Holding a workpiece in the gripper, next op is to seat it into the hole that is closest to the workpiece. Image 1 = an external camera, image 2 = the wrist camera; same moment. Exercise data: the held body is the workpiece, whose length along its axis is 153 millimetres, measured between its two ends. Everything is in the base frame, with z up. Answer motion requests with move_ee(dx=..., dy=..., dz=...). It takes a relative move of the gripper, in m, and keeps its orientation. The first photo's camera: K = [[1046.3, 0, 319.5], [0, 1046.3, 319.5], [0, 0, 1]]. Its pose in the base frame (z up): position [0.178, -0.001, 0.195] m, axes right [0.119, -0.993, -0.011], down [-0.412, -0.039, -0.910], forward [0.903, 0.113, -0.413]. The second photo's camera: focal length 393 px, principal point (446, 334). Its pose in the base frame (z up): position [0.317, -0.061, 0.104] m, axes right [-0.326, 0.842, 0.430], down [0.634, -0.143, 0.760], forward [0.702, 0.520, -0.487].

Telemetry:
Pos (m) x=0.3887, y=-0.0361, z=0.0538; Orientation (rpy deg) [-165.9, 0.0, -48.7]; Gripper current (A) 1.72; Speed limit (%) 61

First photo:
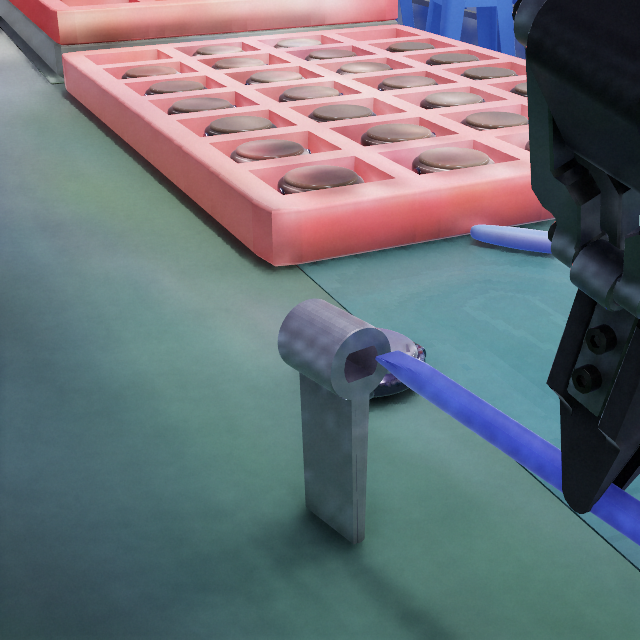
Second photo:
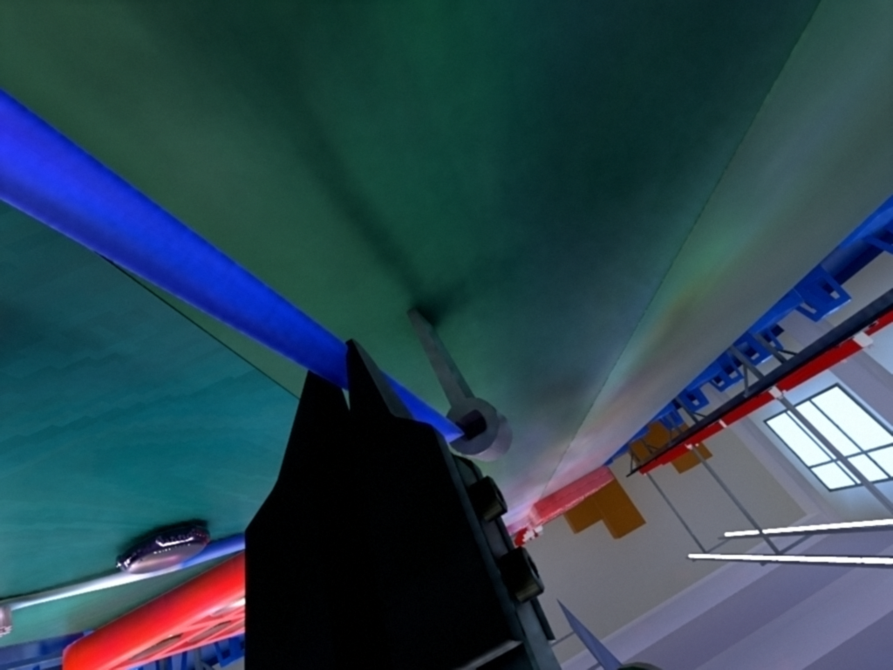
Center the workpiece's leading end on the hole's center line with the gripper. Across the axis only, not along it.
move_ee(dx=-0.0049, dy=0.0052, dz=-0.0018)
